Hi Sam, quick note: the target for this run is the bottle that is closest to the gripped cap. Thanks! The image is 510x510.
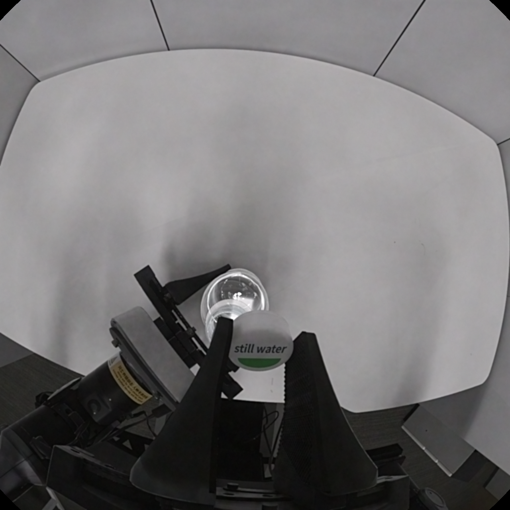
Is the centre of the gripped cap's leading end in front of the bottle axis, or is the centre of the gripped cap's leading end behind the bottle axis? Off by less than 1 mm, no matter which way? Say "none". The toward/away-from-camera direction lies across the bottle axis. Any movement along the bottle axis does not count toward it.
In front
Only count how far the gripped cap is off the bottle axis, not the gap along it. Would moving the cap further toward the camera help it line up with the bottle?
No
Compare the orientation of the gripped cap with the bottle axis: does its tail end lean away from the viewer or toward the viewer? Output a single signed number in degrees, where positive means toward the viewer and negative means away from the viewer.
-25
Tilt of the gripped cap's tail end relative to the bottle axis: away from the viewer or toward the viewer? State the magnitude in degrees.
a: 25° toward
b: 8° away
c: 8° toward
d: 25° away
d
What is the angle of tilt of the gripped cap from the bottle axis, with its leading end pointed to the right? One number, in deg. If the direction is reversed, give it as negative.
-2
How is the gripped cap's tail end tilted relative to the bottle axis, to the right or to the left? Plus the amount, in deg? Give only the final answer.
Right, 2°
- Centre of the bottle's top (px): (228, 332)
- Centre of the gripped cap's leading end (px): (259, 334)
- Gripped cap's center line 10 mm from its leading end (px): (260, 348)
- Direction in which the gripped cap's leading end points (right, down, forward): [-0.04, -0.40, 0.92]
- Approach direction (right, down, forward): [-0.03, 0.03, 1.00]
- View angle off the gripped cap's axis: 43°
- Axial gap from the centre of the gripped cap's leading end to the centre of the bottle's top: 15 mm
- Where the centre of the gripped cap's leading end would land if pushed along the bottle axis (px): (257, 326)
